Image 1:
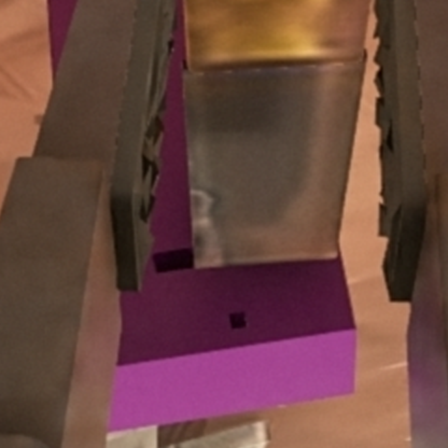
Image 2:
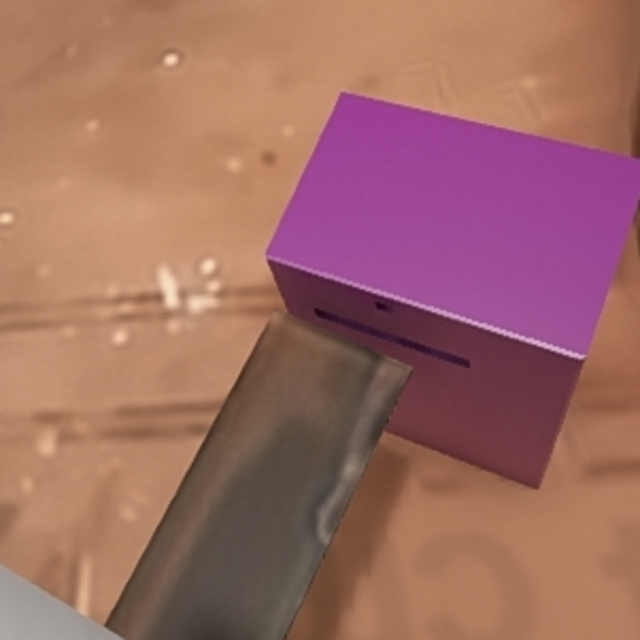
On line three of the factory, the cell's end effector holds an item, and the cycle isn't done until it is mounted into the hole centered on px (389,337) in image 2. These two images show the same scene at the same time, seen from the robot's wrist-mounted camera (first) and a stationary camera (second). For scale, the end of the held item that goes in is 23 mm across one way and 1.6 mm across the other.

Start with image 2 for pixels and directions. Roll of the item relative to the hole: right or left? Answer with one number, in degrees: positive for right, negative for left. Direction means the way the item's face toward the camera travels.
3.6
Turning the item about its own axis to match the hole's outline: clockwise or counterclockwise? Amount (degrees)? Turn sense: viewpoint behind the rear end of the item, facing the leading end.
3.6 degrees counterclockwise
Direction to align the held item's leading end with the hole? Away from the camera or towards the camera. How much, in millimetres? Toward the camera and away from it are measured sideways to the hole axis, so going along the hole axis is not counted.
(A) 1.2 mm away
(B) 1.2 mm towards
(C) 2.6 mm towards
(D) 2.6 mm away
D
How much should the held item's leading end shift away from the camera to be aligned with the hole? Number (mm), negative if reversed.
2.6
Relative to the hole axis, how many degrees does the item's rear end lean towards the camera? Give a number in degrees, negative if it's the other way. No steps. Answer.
0.8
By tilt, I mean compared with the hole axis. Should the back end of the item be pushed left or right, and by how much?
Right, 3.3°
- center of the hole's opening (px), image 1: (227, 252)
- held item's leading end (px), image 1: (265, 259)
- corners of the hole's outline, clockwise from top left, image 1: (151, 253), (300, 230), (304, 250), (153, 274)
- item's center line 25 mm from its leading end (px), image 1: (268, 191)
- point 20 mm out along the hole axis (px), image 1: (219, 197)
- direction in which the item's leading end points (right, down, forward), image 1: [0.00, 0.58, 0.81]
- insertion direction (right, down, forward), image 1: [0.06, 0.60, 0.80]
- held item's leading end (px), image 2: (342, 337)
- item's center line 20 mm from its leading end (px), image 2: (283, 453)
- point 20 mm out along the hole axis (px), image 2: (341, 455)
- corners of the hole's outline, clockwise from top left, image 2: (313, 307), (470, 360), (469, 368), (316, 316)
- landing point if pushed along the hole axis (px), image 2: (351, 315)
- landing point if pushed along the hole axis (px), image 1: (266, 268)
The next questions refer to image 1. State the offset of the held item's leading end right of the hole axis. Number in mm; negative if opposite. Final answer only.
6.0
